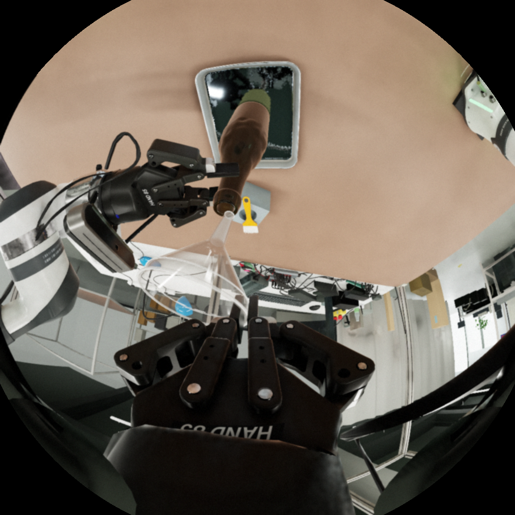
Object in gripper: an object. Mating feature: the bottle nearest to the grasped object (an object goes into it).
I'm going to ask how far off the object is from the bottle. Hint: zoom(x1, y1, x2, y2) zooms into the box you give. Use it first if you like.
zoom(180, 170, 280, 270)
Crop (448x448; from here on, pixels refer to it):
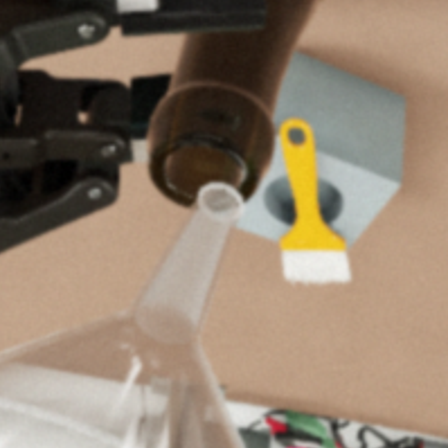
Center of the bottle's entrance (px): (202, 175)
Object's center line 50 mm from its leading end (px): (152, 348)
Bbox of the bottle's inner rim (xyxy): [163, 147, 242, 202]
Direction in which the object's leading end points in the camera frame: [0.21, -0.77, 0.60]
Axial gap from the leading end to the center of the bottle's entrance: 4.0 mm
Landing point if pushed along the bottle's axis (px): (224, 188)
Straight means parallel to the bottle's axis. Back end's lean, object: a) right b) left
b
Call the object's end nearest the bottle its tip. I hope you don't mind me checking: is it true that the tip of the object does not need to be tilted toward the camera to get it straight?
No
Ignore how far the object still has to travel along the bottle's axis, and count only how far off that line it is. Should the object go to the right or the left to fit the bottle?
It should go to the left.
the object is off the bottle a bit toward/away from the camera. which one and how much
away, 3.0 mm
